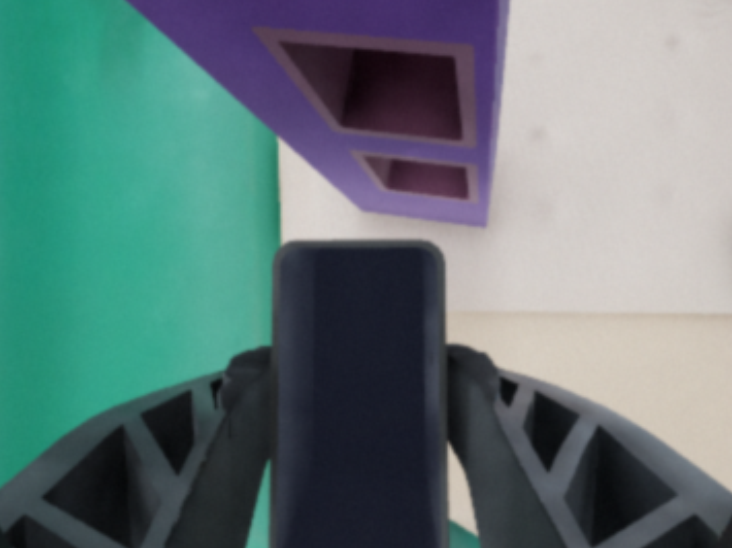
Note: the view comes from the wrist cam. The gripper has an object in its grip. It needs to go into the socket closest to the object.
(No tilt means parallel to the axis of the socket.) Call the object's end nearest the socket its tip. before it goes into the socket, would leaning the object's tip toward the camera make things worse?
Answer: yes

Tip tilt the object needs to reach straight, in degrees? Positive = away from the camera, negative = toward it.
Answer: +4.8°

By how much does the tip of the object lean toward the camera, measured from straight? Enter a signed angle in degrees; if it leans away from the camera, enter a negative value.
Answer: 4.8°

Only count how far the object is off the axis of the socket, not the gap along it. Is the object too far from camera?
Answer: Yes

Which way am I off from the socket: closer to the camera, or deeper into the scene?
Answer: Deeper into the scene.

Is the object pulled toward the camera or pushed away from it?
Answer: pushed

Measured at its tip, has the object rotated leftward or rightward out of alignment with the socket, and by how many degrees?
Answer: Leftward, 9.4°

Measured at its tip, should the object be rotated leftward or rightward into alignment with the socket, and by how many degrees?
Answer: Rightward, 9.4°
